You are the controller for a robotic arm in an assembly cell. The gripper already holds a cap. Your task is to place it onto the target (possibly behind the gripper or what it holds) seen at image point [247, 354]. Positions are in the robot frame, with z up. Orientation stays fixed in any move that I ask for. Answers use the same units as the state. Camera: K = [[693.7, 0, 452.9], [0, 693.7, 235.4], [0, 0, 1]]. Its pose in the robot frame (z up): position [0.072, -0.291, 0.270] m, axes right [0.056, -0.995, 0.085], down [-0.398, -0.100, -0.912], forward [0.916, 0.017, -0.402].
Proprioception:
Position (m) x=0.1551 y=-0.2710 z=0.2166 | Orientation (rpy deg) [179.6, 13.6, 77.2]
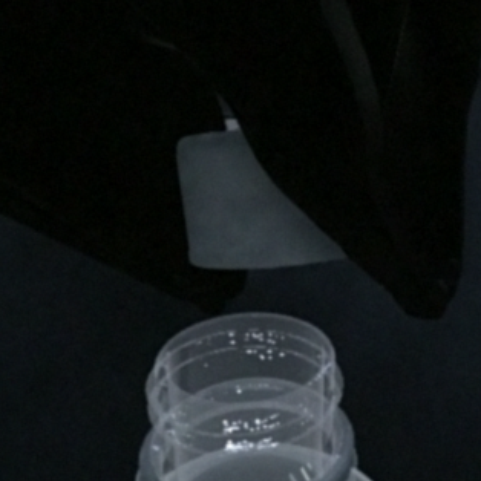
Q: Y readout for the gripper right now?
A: -0.2710 m
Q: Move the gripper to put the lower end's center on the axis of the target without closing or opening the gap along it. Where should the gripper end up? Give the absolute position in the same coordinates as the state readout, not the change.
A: x=0.1507 y=-0.2635 z=0.2166
